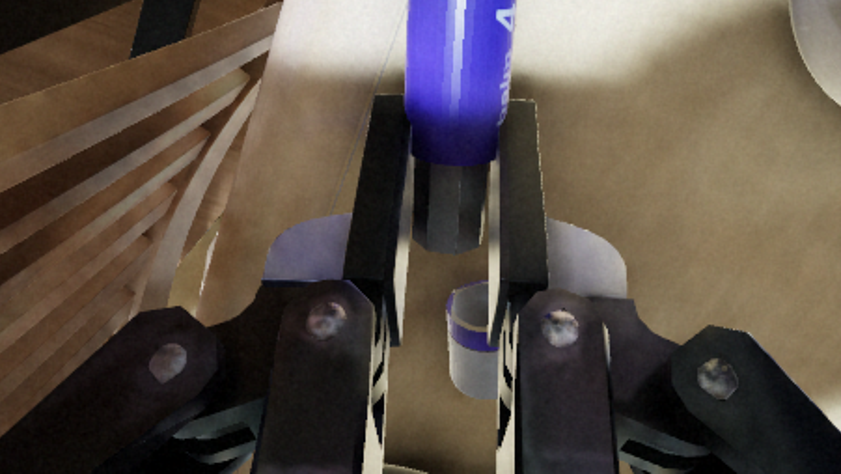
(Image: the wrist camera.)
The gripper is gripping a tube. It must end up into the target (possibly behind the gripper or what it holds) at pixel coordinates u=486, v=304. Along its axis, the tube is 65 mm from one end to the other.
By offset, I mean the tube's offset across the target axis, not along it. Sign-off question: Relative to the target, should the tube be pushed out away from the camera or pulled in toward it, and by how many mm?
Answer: Out away from the camera, 13.5 mm

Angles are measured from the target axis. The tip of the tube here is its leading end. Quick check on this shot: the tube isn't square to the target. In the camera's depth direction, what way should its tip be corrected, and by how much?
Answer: Away from the camera, 4°

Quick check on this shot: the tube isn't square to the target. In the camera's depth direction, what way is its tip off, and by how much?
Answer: Toward the camera, 4°
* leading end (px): (447, 236)
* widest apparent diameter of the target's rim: 67 px
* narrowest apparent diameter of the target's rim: 43 px
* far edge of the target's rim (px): (484, 283)
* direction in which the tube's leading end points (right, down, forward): [-0.07, 0.94, 0.34]
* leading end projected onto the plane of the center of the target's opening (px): (452, 348)
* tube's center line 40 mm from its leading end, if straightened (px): (439, 26)
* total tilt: 6 degrees
